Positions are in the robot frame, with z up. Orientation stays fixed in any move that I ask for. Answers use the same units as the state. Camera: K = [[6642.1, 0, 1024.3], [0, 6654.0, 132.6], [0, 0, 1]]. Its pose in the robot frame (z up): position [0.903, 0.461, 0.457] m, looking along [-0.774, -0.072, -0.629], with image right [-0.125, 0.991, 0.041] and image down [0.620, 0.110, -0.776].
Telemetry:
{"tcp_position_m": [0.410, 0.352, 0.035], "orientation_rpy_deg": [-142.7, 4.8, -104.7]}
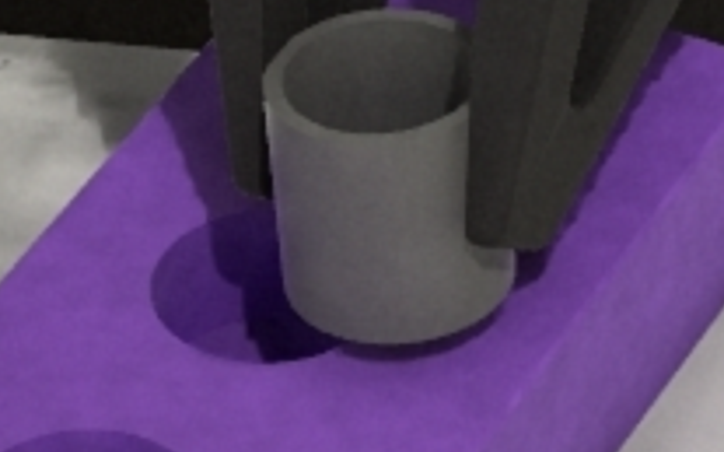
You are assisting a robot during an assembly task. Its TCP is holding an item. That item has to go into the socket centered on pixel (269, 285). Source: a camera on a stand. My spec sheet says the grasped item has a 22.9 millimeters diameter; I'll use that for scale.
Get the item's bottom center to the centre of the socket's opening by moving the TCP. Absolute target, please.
[0.410, 0.339, 0.032]
